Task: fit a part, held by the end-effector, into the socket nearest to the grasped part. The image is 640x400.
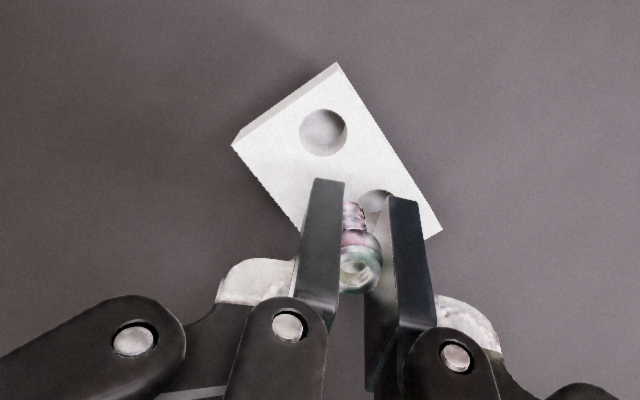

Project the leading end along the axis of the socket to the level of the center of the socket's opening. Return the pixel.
(348, 213)
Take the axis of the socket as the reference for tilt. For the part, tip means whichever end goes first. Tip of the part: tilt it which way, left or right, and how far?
2° to the left
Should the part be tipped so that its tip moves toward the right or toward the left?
Its tip should move toward the left.
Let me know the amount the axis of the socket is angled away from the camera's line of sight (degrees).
26°
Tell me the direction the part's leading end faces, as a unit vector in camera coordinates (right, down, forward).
[0.01, -0.48, 0.88]
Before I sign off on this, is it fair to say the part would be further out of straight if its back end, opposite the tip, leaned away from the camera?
Yes
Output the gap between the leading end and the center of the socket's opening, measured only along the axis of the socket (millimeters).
1.0 mm
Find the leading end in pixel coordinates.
(348, 215)
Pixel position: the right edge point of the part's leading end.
(364, 212)
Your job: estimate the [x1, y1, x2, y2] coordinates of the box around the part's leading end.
[332, 201, 364, 228]
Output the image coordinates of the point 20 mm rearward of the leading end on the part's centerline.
(353, 263)
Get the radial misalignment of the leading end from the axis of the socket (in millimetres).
7.3 mm
